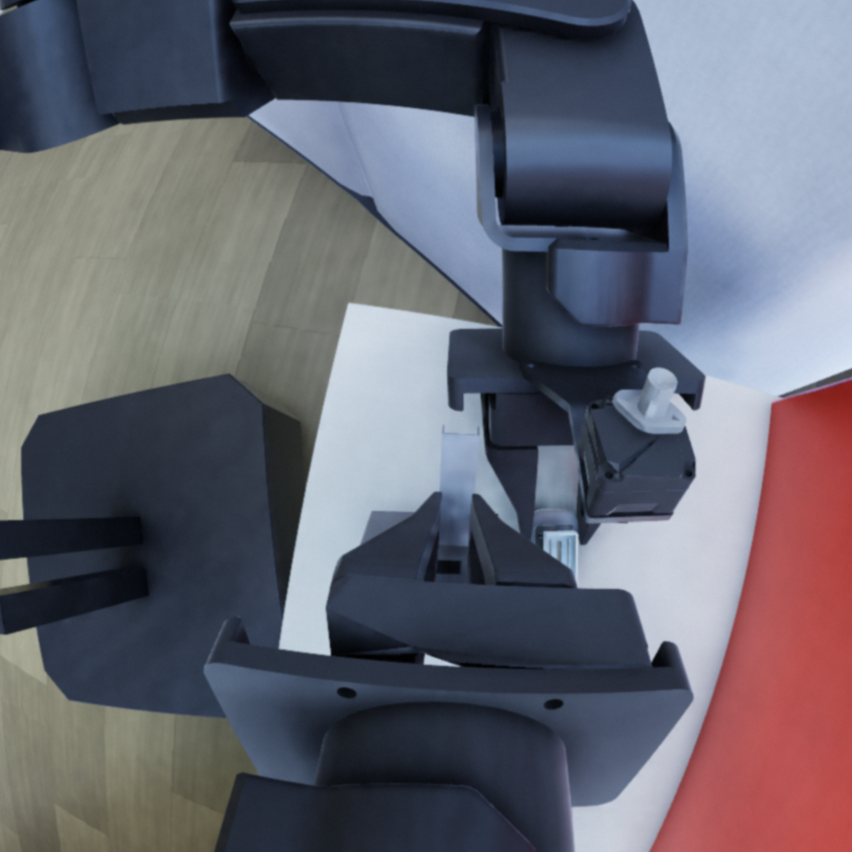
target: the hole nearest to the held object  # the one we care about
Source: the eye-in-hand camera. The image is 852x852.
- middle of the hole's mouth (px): [441, 566]
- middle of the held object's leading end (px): [453, 540]
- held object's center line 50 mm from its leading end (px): [460, 432]
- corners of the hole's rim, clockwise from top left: [424, 559], [460, 560], [459, 574], [421, 572]
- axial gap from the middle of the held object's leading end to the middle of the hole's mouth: 2.9 mm
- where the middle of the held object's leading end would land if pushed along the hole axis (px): [453, 545]
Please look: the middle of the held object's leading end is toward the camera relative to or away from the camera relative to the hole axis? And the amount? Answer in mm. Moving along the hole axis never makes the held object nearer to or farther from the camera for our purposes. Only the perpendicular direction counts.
away, 13.1 mm
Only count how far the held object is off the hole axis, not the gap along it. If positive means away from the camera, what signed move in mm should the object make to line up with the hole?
-13.1 mm
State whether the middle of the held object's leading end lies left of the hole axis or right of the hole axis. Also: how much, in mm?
right, 5.0 mm
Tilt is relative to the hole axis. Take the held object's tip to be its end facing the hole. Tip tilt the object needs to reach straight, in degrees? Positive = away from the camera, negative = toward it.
-5°
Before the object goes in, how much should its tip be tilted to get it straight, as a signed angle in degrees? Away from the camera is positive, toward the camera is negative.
-5°
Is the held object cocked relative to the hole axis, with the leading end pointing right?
no
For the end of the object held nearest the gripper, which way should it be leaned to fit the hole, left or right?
left
